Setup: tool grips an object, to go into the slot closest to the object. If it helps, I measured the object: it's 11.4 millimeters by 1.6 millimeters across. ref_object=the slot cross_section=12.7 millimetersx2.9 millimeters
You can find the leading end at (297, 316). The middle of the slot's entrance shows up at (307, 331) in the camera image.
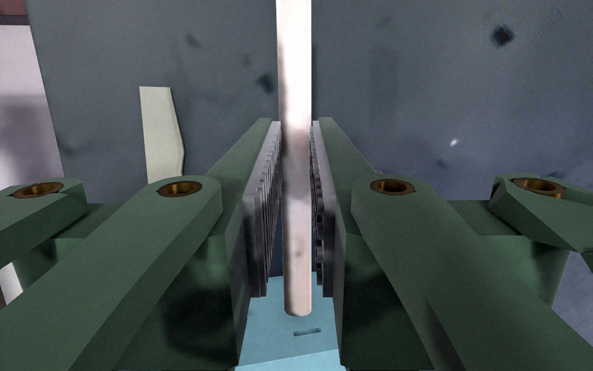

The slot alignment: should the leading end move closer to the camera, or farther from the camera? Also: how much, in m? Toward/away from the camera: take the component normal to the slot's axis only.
Farther, 0.0056 m
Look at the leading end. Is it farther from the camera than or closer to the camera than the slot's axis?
Closer
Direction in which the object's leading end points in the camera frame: [0.01, 0.96, 0.28]
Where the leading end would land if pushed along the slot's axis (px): (298, 341)
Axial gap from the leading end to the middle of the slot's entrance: 0.0129 m
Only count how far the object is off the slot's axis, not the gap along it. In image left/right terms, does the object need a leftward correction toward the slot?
No
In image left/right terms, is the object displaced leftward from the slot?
Yes
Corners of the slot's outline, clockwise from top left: (292, 332), (319, 327), (321, 331), (293, 336)
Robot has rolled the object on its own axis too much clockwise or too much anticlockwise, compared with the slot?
clockwise
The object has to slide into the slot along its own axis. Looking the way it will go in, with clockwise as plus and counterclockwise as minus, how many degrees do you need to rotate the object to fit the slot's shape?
-14°
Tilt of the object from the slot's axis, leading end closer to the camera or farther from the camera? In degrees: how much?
Closer, 1°
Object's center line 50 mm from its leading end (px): (296, 203)
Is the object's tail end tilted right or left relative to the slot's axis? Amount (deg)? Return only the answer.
0°
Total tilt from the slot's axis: 1°
